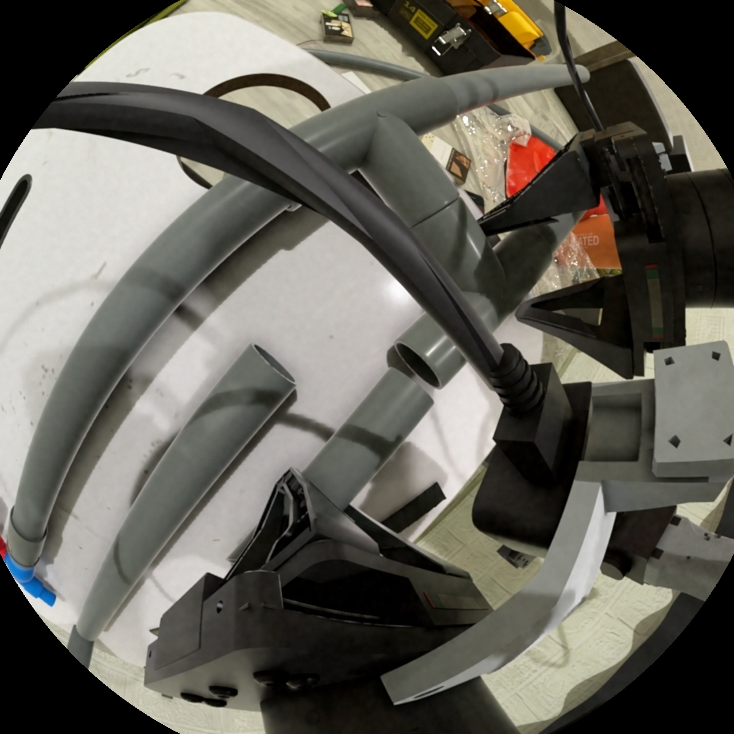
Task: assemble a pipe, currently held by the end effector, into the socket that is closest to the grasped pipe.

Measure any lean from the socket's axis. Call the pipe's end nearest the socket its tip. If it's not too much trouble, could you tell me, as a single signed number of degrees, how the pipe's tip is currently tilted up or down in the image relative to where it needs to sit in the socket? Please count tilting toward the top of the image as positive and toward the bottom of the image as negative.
+7°
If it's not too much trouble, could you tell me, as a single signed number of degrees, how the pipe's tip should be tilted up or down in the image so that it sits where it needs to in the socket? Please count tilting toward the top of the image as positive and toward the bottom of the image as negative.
-7°
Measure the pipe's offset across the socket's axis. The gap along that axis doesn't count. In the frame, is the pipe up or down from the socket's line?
It's down from the line in the frame.
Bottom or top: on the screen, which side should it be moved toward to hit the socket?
top
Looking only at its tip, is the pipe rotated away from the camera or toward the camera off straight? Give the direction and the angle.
Toward the camera, 2°
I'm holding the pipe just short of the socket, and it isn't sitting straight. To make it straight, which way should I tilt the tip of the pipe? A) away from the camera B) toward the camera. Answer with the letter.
A
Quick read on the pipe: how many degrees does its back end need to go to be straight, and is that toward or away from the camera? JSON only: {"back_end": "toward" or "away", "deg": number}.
{"back_end": "toward", "deg": 2}
